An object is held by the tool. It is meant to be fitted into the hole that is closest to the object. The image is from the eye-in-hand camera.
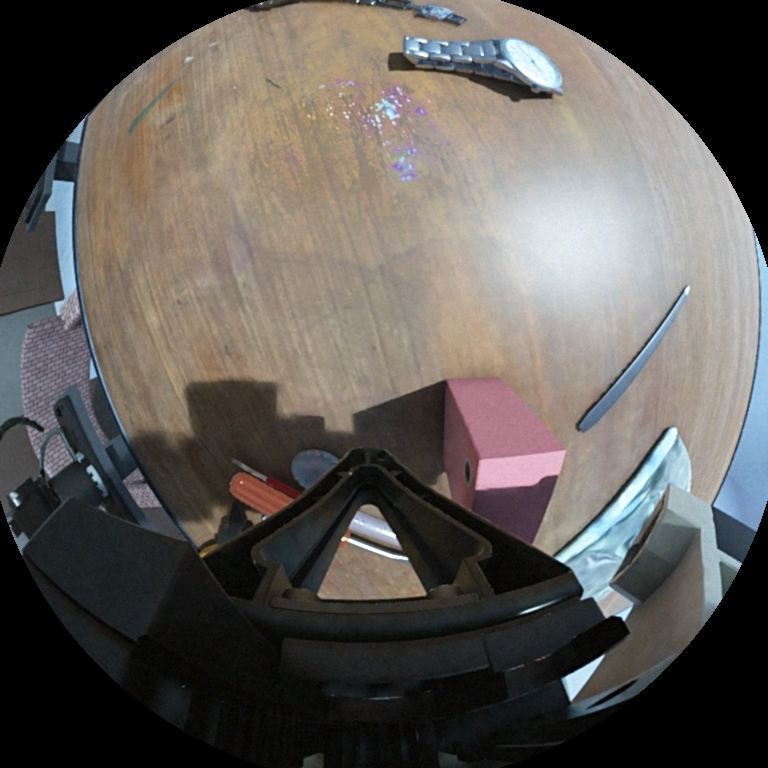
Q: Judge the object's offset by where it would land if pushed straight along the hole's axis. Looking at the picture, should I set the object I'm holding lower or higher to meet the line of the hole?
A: lower
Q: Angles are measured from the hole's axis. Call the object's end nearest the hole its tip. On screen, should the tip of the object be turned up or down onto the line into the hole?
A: up
